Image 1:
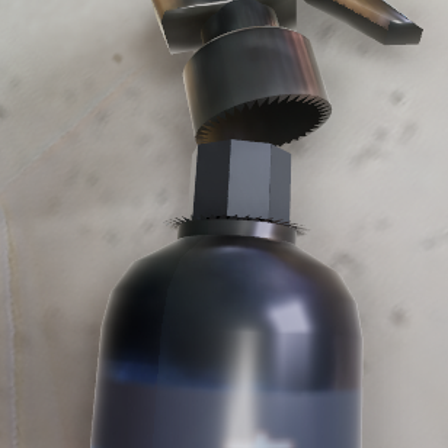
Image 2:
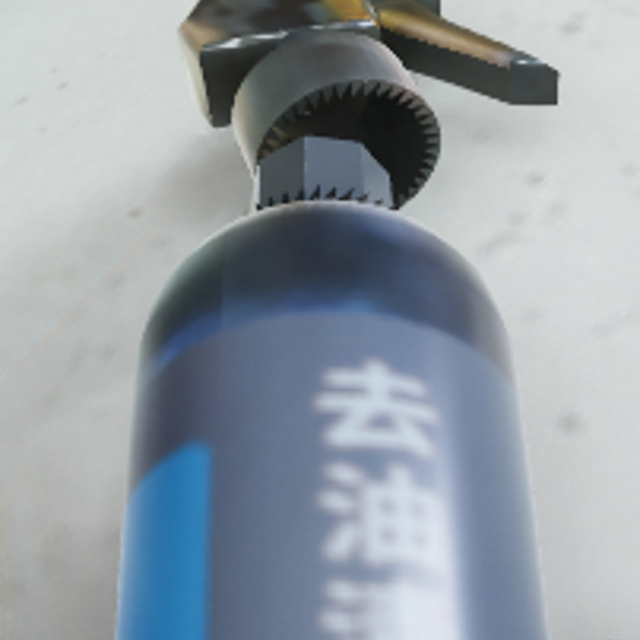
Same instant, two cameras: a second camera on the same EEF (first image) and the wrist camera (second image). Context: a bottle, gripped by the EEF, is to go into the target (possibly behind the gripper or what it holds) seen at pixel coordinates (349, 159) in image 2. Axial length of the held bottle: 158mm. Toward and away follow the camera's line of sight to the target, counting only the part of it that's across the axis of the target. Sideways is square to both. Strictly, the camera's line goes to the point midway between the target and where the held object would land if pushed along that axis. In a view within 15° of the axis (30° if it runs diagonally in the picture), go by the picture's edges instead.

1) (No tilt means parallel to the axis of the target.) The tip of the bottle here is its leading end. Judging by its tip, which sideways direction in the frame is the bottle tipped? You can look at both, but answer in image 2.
Right

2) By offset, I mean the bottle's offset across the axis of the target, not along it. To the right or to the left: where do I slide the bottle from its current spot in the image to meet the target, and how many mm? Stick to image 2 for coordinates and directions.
To the right, 5.9 mm
